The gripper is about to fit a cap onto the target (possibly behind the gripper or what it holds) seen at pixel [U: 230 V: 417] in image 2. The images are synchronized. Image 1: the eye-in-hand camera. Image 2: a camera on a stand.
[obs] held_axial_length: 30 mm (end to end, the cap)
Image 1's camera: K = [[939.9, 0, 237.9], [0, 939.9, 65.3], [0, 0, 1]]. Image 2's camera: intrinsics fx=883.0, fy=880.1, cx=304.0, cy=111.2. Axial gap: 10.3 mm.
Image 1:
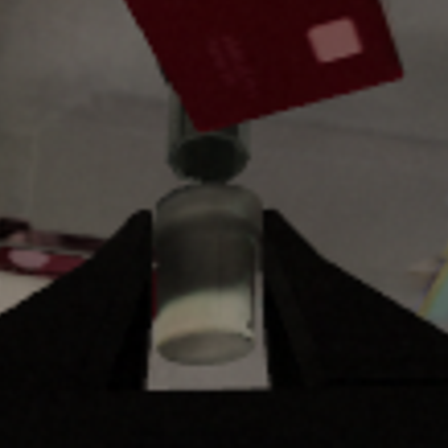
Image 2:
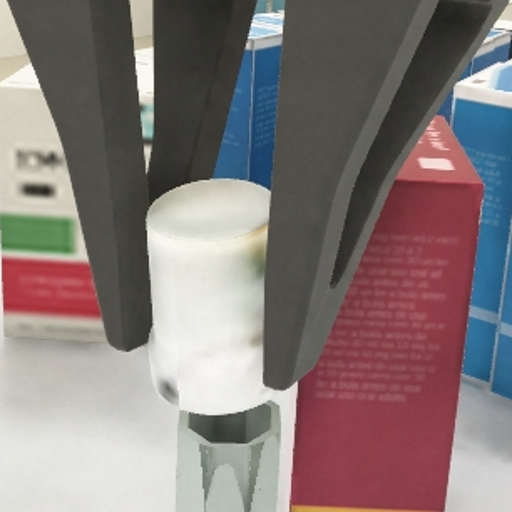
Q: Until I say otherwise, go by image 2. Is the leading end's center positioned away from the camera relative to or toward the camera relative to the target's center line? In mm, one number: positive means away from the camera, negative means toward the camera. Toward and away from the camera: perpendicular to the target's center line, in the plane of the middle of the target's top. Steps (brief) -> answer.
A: Image 2: leading end at [225, 369], target at [230, 417]
Image 1: leading end at [208, 206], target at [208, 159]
Let g be the gap along the axis, d the offset away from image 2's camera, and s the offset to the right in image 2
s ≈ -1.1 mm
In image 2 it looks 7.0 mm out along the axis: 0.82 g + 0.57 d = 7.0
In image 1 it looks 9.4 mm out along the axis: 0.73 g - 0.62 d - 0.28 s = 9.4
Solving: g = 10.3 mm, d = -2.5 mm
Final answer: -2.5
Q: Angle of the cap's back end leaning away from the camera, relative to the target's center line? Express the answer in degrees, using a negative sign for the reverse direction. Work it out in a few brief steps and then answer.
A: If it were straight, the cap would be seen about 58° from end-on
It's seen about 48° from end-on
Its back end leans 58 - 48 = 10° toward the camera, so its leading end points away from the camera
Final answer: -10
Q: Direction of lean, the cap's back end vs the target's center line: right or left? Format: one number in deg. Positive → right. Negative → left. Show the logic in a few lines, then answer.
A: Leading end at [225, 369]
20 mm back along its center line: [217, 263]
If it were straight, that would be at [230, 251]
The difference has a component of 12.3 px left
At about 6.81 px/mm, that's 12.3 / 6.81 = 1.8 mm
Its back end leans asin(1.8 / 20) = 5° that way, so its leading end points right
Final answer: -5
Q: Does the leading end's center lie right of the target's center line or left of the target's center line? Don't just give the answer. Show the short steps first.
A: Leading end at [225, 369], target at [230, 417]
Gap along the axis ≈ 10.3 mm
Pushed straight on, it lands at [222, 426]
Its miss has a component of 7.1 px left
Scale that way ≈ 6.28 px/mm
Offset = 7.1 / 6.28 = 1.1 mm
Final answer: Left
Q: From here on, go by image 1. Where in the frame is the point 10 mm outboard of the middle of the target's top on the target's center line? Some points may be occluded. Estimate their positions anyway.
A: [208, 196]
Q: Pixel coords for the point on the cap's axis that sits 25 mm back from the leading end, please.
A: [206, 326]
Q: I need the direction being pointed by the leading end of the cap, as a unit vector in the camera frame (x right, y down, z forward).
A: [-0.01, -0.79, 0.61]
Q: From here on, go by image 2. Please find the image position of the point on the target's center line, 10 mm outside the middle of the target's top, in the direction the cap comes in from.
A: [232, 362]
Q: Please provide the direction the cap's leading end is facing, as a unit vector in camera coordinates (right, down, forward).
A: [0.02, 0.90, 0.44]
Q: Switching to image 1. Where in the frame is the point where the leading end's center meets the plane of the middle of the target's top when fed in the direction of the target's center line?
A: [208, 168]
